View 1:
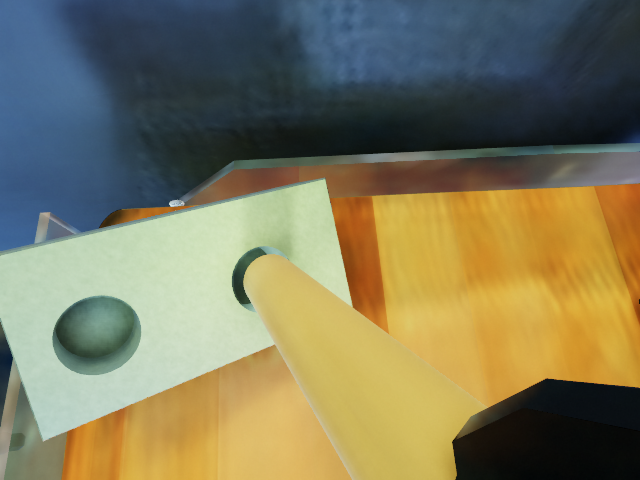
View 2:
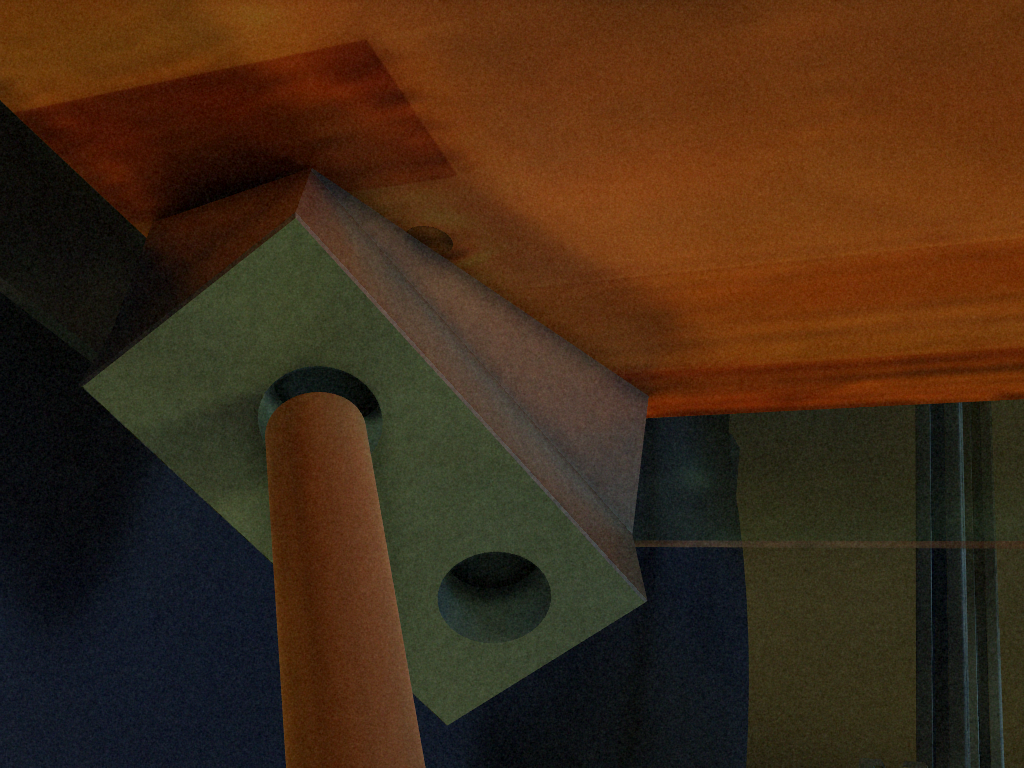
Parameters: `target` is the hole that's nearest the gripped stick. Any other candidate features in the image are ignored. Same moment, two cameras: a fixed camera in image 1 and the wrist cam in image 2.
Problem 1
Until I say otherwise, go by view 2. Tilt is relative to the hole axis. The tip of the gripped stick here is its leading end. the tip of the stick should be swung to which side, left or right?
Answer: right

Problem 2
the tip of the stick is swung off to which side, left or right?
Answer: left

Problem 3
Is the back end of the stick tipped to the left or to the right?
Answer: right

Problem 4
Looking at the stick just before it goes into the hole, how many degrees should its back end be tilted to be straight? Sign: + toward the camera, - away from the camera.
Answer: +6°

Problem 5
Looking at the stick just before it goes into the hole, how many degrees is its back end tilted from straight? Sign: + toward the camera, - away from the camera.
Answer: -6°

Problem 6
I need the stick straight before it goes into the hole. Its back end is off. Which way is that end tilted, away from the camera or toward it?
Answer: Away from the camera.
